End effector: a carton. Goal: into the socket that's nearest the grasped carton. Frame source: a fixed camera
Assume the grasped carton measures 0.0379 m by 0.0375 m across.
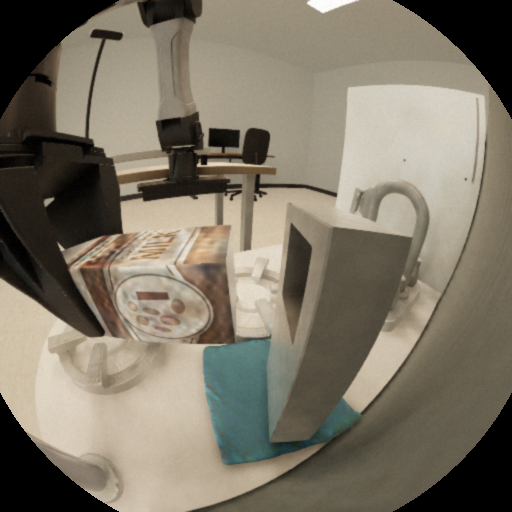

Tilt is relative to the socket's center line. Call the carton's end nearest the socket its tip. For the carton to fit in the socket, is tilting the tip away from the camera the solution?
No
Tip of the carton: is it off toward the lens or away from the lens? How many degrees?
Away from the lens, 2°
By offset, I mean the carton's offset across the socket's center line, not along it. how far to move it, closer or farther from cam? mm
closer, 4.1 mm
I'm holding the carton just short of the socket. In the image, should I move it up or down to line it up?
up
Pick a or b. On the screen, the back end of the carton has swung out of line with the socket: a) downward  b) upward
a
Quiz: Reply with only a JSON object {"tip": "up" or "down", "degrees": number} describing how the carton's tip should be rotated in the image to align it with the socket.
{"tip": "down", "degrees": 6}
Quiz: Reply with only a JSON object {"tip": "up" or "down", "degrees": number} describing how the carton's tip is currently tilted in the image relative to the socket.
{"tip": "up", "degrees": 6}
